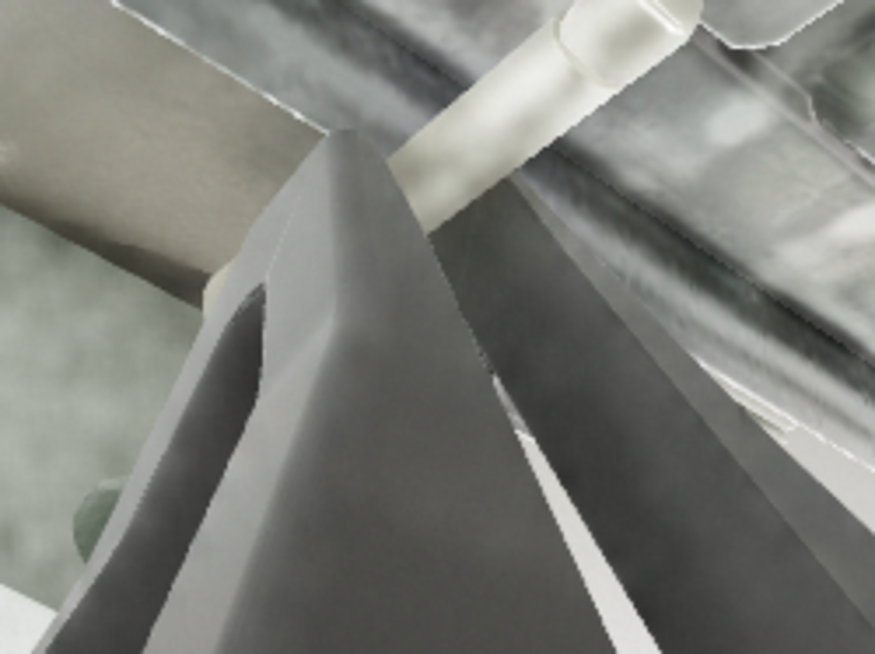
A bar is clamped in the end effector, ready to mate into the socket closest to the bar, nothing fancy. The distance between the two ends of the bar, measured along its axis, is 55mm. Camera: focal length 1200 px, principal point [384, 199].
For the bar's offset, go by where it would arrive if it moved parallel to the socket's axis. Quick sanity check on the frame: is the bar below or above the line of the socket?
Above
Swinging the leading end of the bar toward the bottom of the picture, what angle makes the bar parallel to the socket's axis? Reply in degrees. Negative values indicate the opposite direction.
5.5
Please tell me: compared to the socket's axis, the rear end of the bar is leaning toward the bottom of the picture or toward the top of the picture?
down
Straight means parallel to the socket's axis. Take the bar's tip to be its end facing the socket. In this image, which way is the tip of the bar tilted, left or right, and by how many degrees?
Left, 7.5 degrees
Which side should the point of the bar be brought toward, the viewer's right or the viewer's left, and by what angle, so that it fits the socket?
The viewer's right, 7.5°
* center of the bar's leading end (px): [249, 322]
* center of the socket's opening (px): [143, 534]
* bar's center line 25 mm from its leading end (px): [392, 202]
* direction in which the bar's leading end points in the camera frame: [-0.54, 0.46, 0.70]
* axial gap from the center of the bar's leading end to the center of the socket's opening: 31.0 mm
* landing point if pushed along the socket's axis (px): [153, 461]
